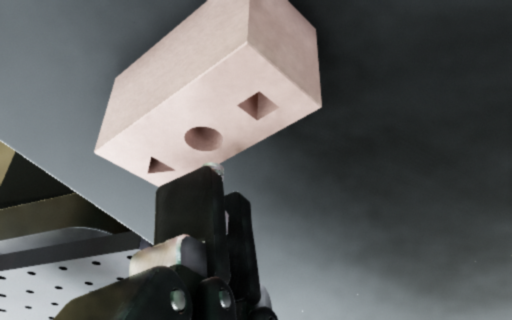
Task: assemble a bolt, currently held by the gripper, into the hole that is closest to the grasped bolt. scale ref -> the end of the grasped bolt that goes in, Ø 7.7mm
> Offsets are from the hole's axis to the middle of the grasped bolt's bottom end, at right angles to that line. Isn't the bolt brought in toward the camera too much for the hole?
No
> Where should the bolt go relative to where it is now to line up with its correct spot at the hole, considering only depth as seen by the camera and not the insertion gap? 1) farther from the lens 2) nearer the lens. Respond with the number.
2
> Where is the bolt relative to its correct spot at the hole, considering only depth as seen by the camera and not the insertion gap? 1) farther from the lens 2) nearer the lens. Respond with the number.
1
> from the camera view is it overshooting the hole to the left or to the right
to the right
